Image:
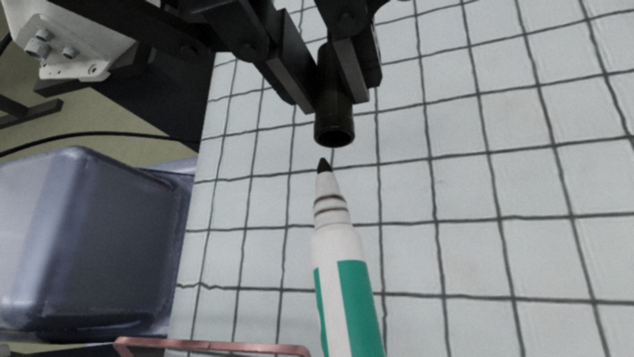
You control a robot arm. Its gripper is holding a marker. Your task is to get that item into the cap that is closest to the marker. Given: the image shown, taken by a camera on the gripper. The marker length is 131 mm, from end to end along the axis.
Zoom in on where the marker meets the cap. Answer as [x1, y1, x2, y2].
[240, 110, 400, 270]
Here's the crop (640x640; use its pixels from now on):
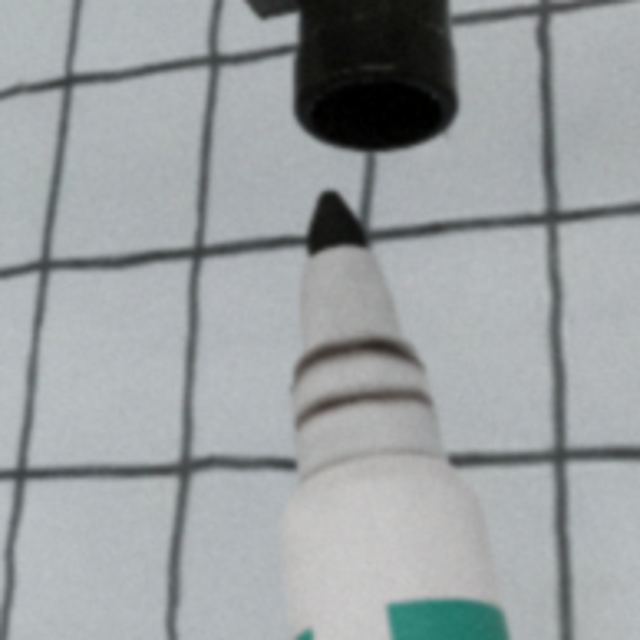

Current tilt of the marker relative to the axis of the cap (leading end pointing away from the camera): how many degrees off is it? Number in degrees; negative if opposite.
9

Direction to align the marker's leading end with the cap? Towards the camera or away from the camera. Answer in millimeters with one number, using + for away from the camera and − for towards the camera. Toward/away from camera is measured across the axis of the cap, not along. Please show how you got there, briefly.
Leading end at (328, 193), cap at (376, 115)
Gap along the axis ≈ 9.8 mm
Pushed straight in, it lands at (328, 100)
Its miss has a component of 16.0 px towards the camera
Scale that way ≈ 5.25 px/mm
Offset = 16.0 / 5.25 = 3.0 mm
=> 3.0

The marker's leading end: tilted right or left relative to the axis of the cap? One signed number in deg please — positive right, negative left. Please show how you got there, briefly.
Leading end at (328, 193)
30 mm back along its center line: (377, 498)
If it were straight, that would be at (329, 519)
The difference has a component of 48.4 px right
At about 12.33 px/mm, that's 48.4 / 12.33 = 3.9 mm
Its back end leans asin(3.9 / 30) = 7° that way, so its leading end points left
=> -7
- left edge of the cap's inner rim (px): (310, 116)
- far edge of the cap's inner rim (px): (375, 147)
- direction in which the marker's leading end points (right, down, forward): [-0.12, -0.84, 0.53]
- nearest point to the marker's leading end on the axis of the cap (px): (377, 207)
